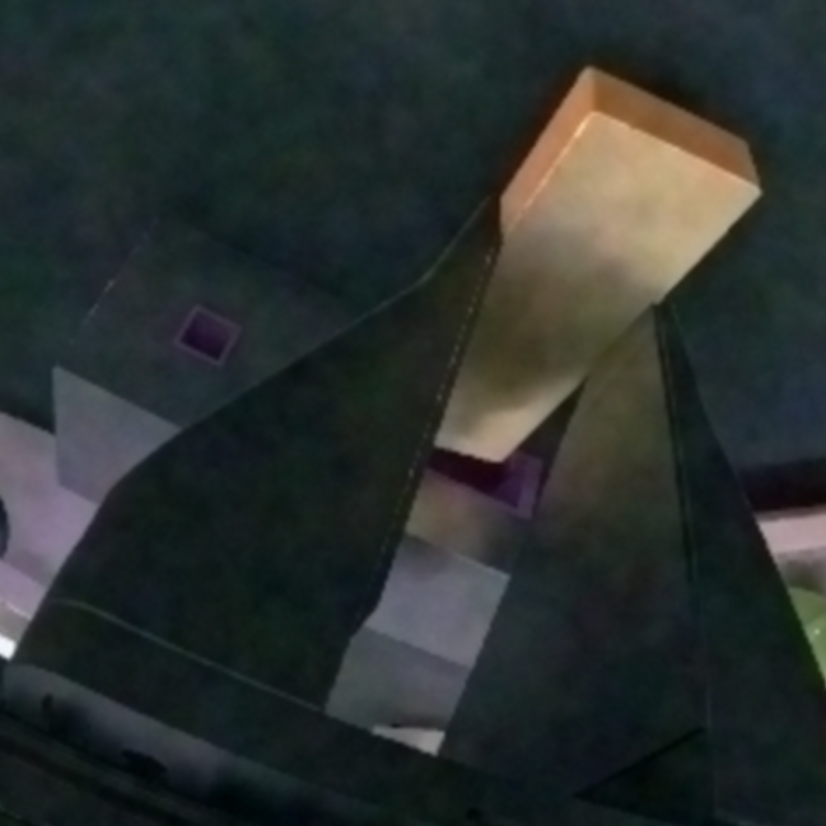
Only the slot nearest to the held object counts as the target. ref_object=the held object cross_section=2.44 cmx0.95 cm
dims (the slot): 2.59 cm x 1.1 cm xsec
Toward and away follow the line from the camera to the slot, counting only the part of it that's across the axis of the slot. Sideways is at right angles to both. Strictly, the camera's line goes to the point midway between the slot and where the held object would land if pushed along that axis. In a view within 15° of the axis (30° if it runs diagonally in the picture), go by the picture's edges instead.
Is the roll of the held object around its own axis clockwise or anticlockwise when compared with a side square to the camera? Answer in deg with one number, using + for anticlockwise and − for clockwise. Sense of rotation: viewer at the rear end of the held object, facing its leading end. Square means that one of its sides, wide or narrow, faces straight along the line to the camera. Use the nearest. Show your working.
Across its leading end, its midline runs from (378, 407) to (501, 441)
Square to the camera, that would run from (389, 383) to (492, 466)
So it's rolled about 28° anticlockwise
=> +28
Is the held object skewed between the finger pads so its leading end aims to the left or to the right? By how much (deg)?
0 degrees
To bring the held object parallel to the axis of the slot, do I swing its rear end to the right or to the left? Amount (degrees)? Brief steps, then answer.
Leading end at (441, 424)
50 mm back along its center line: (577, 255)
If it were straight, that would be at (582, 259)
The difference has a component of 7.0 px to the left
At about 7.25 px/mm, that's 7.0 / 7.25 = 1.0 mm
Its rear end leans asin(1.0 / 50) = 1° that way, so its leading end points to the right
=> 1 degree right
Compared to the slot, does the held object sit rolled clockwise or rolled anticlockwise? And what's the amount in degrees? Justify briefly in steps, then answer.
Across its leading end, its midline runs from (378, 407) to (501, 441)
Matched to the slot, that would run from (381, 397) to (499, 451)
So it's rolled about 11° anticlockwise
=> 11 degrees anticlockwise
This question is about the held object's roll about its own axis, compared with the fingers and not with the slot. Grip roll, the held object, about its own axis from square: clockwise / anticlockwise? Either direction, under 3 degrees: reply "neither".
anticlockwise
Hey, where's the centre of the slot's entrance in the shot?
(462, 456)
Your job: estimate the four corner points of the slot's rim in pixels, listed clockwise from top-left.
(407, 402), (528, 460), (517, 508), (390, 450)
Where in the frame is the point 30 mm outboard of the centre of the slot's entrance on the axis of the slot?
(542, 373)
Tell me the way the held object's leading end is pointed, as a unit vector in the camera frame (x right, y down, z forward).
[-0.36, 0.51, 0.78]
